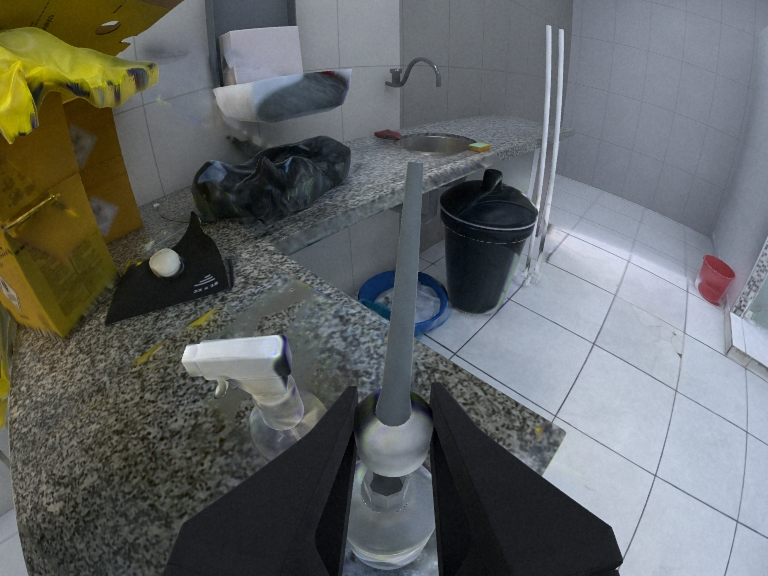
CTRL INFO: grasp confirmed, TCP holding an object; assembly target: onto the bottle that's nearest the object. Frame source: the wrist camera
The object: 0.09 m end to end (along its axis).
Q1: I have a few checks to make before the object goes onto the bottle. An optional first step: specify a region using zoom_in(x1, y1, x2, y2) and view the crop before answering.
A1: zoom_in(250, 270, 540, 560)
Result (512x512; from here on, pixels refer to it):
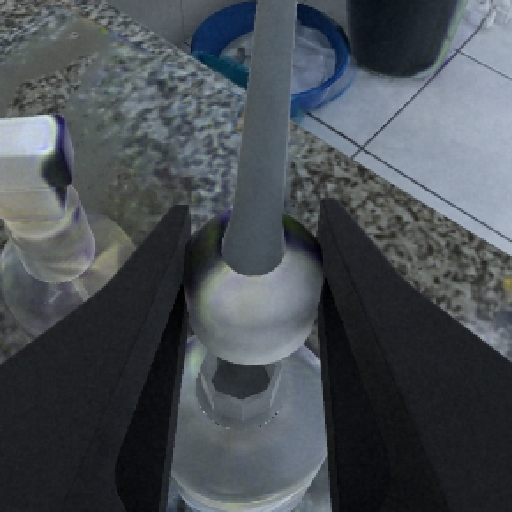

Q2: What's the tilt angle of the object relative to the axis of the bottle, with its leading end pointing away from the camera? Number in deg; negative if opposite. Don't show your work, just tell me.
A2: 0.9

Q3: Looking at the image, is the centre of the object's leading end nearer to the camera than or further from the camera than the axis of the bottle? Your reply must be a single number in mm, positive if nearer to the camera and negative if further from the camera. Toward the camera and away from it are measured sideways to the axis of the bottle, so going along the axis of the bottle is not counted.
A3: 0
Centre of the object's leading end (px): (252,307)
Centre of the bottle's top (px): (240,367)
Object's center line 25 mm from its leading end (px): (253,243)
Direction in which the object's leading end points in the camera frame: [0.01, 0.78, 0.62]
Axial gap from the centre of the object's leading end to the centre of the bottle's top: 35 mm
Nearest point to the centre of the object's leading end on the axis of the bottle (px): (239,307)
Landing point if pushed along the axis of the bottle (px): (250,368)
